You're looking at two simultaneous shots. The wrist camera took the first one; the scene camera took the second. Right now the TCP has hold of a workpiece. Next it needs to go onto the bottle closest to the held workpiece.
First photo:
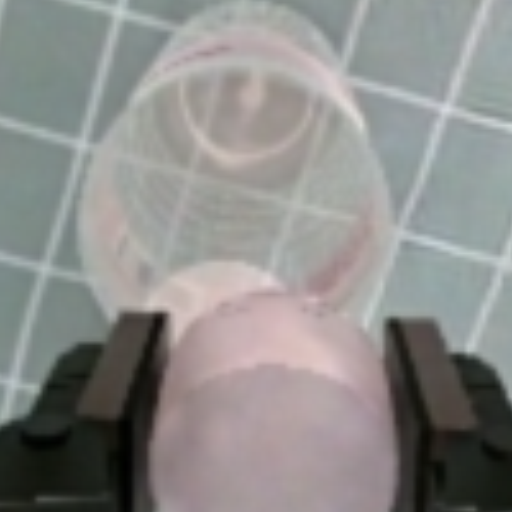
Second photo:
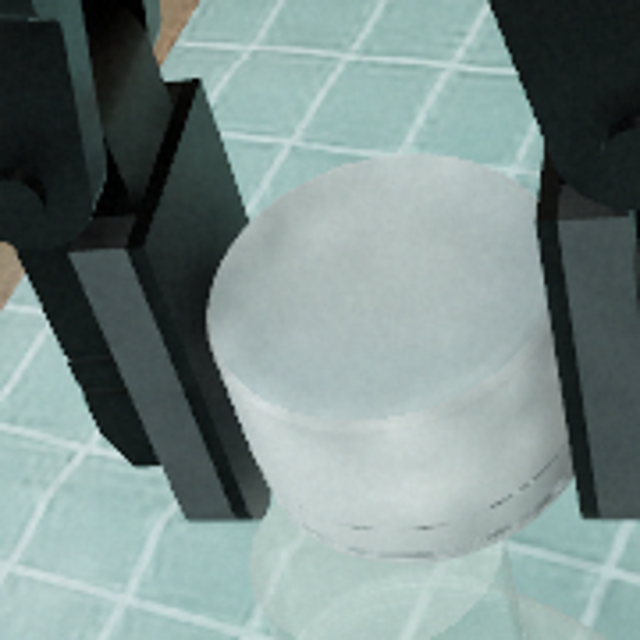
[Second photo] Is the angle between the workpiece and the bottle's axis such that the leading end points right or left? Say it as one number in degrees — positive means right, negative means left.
+2

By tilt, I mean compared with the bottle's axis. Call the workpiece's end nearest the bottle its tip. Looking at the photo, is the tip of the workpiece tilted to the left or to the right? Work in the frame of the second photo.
To the right.

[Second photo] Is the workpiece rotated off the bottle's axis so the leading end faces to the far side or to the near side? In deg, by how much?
4° to the far side

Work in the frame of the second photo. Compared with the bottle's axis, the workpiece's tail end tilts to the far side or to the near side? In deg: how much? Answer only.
4° to the near side

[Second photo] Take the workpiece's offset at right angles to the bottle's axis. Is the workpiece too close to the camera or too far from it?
Too close

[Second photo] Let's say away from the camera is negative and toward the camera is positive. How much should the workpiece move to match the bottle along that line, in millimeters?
-2.3 mm

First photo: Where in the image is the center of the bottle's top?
[222, 340]

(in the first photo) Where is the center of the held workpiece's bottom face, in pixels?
[275, 390]

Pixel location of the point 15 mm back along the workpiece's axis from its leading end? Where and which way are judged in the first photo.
[273, 449]

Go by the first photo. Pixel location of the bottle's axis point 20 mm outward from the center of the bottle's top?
[216, 396]

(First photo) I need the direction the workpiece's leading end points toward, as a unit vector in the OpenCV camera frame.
[0.03, -0.34, 0.94]

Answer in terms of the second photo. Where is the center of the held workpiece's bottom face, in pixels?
[423, 425]

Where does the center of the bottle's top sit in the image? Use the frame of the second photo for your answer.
[374, 547]

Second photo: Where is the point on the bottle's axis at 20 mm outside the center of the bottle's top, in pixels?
[335, 416]

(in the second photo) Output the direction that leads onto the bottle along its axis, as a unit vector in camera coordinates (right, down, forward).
[0.27, 0.67, 0.69]

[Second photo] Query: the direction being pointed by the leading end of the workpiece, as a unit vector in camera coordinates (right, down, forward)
[0.30, 0.62, 0.73]

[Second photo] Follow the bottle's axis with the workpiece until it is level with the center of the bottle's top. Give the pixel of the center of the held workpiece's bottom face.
[452, 545]

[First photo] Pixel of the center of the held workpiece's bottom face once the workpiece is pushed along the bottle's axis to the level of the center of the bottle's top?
[274, 339]
